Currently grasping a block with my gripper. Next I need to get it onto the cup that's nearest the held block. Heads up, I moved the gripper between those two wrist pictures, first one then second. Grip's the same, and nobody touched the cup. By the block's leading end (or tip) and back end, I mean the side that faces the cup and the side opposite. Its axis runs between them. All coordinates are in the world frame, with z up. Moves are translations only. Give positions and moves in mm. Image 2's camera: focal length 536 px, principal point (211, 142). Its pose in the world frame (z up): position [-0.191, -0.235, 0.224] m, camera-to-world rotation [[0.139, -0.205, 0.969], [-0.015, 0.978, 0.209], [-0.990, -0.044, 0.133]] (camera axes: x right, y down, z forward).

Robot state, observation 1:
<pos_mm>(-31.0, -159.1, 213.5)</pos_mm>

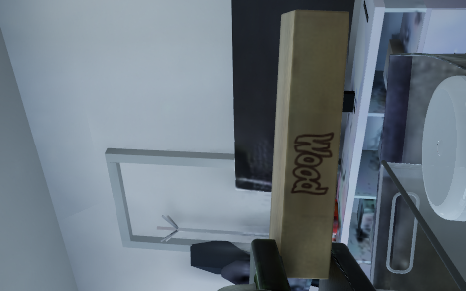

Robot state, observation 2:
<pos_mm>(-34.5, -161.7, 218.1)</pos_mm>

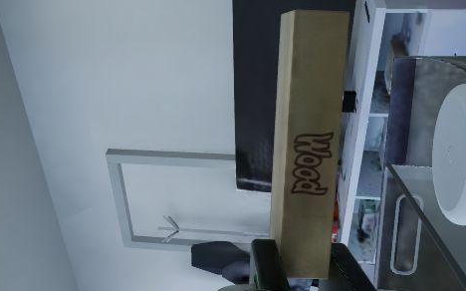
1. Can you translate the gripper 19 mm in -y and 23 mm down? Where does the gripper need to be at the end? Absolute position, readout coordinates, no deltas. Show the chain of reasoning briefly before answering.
Now at (-34.5, -161.7, 218.1)
Move by (0.0, -19.0, -23.0)
x: -34.5 + 0.0 = -34.5
y: -161.7 - 19.0 = -180.7
z: 218.1 - 23.0 = 195.1
Answer: (-34.5, -180.7, 195.1)
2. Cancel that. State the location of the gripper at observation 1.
(-31.0, -159.1, 213.5)
